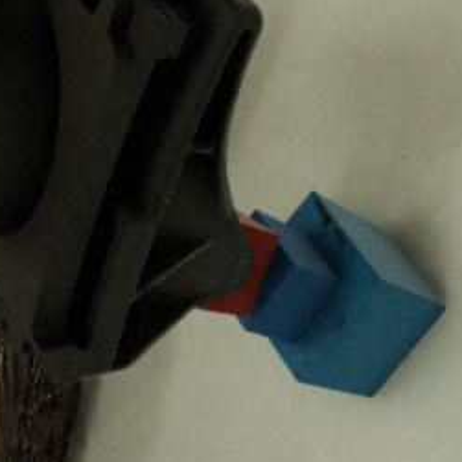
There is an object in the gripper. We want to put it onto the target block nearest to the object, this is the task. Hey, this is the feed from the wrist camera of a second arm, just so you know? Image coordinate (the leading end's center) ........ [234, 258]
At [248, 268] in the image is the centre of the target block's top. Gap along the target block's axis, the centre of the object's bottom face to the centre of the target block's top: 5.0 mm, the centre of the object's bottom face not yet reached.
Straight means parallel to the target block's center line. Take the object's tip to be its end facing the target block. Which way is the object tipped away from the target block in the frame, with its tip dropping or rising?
rising
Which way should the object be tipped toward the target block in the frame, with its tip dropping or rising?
dropping
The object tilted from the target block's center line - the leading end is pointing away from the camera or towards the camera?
away
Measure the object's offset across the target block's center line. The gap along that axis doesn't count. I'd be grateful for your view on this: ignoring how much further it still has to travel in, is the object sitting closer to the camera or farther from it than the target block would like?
farther
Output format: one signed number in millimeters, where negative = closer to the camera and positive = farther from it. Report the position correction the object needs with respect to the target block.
-3
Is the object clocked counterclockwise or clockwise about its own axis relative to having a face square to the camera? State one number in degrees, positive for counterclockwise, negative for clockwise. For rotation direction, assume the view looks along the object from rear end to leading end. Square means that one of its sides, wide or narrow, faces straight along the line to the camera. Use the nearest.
-14
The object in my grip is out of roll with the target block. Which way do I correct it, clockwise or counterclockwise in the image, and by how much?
Clockwise, by 18°.
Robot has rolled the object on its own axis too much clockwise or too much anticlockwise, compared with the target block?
anticlockwise
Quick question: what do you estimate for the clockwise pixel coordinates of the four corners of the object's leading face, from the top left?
[223, 200], [281, 235], [248, 317], [191, 280]
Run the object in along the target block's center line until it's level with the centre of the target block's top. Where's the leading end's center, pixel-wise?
[244, 262]
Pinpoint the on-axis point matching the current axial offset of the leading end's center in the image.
[239, 264]
